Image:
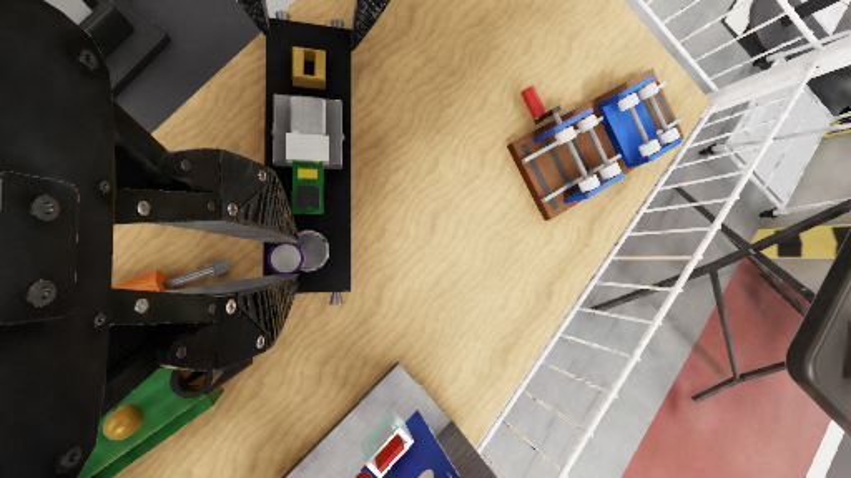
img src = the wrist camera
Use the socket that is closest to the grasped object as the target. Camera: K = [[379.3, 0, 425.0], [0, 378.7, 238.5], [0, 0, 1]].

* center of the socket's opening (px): (307, 250)
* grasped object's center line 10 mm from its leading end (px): (286, 258)
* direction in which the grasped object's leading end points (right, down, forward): [-0.27, 0.06, 0.96]
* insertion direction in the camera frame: [-0.26, 0.04, 0.97]
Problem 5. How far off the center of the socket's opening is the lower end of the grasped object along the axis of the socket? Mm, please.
Can't tell exactly from nearly end-on: probably 0 to 15 mm. A side view would settle it.
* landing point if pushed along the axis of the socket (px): (287, 258)
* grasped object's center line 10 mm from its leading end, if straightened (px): (285, 258)
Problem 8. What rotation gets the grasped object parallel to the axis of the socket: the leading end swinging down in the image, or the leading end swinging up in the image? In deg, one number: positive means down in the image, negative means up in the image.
-1
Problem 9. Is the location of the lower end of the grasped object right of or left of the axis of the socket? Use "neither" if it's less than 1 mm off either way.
left
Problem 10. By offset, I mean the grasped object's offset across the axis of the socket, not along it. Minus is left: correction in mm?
10.5 mm
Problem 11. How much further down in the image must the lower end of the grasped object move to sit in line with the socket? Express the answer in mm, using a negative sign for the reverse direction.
-4.4
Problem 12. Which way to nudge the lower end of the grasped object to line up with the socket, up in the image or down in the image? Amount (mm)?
up, 4.4 mm
